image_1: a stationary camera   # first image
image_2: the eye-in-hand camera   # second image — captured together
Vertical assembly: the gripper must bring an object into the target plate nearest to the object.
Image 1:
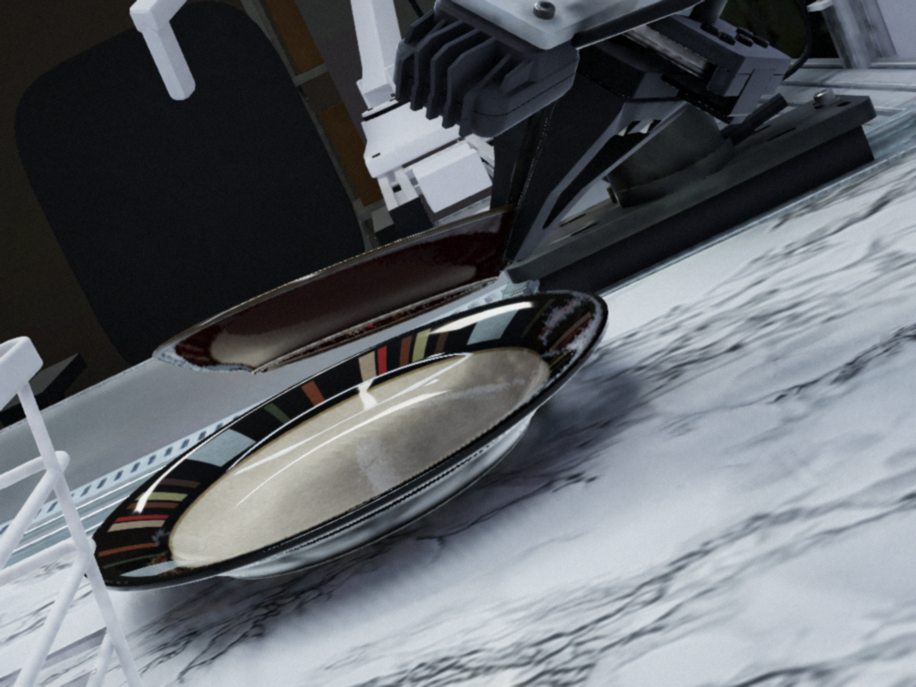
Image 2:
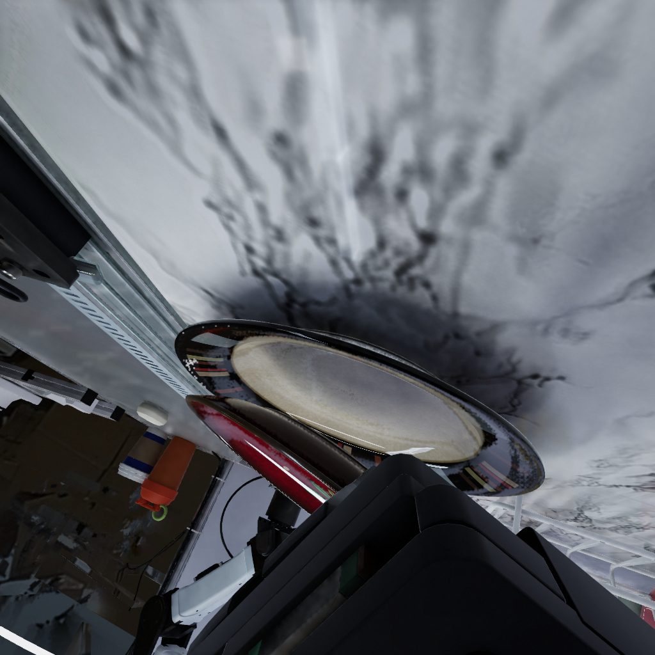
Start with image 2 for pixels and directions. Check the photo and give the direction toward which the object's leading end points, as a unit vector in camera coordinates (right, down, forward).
[0.57, -0.71, 0.42]
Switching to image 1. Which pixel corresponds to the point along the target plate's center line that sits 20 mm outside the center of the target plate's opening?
(320, 376)
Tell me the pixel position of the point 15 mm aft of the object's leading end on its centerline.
(362, 291)
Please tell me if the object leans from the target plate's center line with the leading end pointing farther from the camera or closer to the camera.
Closer
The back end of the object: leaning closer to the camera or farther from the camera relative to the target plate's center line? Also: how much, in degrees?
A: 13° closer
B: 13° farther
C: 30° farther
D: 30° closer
B
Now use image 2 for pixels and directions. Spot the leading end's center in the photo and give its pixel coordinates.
(333, 467)
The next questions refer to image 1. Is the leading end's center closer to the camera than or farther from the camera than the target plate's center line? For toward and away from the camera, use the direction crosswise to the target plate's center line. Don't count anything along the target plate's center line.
Closer
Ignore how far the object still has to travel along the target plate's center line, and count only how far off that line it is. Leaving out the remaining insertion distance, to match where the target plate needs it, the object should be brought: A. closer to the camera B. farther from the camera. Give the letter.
B
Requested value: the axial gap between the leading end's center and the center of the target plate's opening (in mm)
30
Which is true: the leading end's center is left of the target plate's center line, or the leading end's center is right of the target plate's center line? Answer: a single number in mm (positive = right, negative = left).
28
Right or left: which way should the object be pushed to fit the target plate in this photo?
It should be pushed to the left.
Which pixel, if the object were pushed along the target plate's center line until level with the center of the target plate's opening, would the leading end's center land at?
(410, 395)
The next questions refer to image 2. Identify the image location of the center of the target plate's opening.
(341, 426)
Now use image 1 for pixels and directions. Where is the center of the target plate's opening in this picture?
(343, 420)
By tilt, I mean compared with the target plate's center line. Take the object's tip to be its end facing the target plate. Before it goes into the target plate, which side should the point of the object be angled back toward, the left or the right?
It should be angled back toward the right.
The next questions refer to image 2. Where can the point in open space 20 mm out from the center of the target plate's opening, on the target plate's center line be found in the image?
(330, 457)
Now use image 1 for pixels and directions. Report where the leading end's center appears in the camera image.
(376, 327)
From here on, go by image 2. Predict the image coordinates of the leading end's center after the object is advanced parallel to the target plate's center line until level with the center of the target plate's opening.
(351, 415)
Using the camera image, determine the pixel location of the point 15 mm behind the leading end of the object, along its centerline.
(316, 492)
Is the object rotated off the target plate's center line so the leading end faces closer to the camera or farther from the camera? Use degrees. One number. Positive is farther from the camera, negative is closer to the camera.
1
